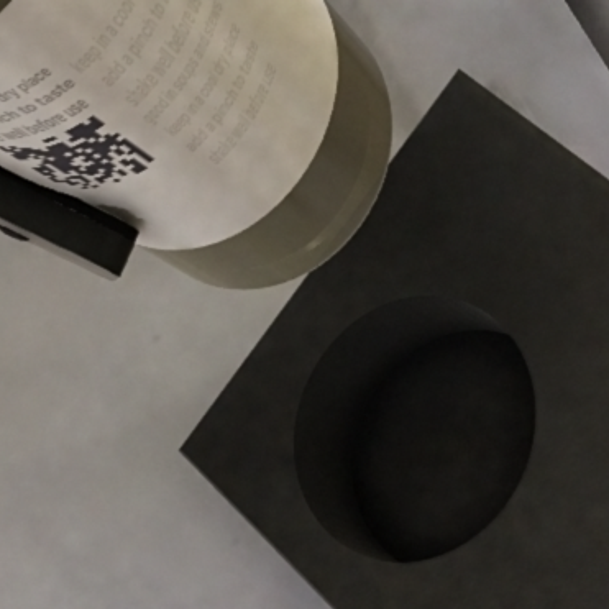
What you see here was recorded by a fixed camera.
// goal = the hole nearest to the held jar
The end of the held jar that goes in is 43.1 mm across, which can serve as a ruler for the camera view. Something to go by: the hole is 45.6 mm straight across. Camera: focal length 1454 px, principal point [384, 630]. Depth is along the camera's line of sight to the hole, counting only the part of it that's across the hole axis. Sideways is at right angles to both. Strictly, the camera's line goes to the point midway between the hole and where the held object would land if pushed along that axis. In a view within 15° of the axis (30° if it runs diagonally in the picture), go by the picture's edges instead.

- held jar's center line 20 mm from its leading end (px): [200, 100]

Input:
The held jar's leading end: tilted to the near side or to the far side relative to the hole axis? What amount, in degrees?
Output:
far side, 5°

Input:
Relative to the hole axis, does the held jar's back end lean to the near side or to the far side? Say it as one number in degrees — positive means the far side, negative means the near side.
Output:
-5

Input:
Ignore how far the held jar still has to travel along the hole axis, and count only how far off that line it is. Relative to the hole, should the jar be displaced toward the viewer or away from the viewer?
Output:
Toward the viewer

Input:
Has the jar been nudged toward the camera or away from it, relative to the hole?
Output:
Away from it
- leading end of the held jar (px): [266, 154]
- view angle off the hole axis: 30°
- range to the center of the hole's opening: 24.7 cm
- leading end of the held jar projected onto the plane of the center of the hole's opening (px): [377, 234]
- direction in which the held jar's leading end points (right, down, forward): [0.38, 0.07, 0.92]

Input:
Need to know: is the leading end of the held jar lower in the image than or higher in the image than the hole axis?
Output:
higher

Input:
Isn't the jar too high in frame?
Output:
Yes
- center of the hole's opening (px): [409, 428]
